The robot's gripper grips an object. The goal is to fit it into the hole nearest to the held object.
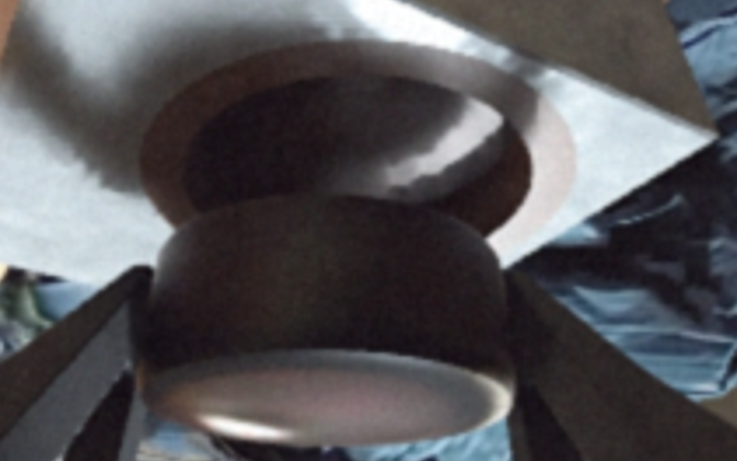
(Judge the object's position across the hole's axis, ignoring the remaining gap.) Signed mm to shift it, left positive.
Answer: -4.3 mm

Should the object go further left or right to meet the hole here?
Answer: right

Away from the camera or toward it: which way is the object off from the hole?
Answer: away

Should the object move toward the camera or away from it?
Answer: toward

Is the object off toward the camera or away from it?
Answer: away

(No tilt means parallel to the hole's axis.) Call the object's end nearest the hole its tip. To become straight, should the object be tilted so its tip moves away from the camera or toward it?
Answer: It should be tilted so its tip moves away from the camera.

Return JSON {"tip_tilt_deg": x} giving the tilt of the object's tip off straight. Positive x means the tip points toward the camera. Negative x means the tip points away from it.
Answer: {"tip_tilt_deg": 3}

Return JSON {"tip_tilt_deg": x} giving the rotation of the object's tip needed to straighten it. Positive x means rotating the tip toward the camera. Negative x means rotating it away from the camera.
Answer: {"tip_tilt_deg": -3}
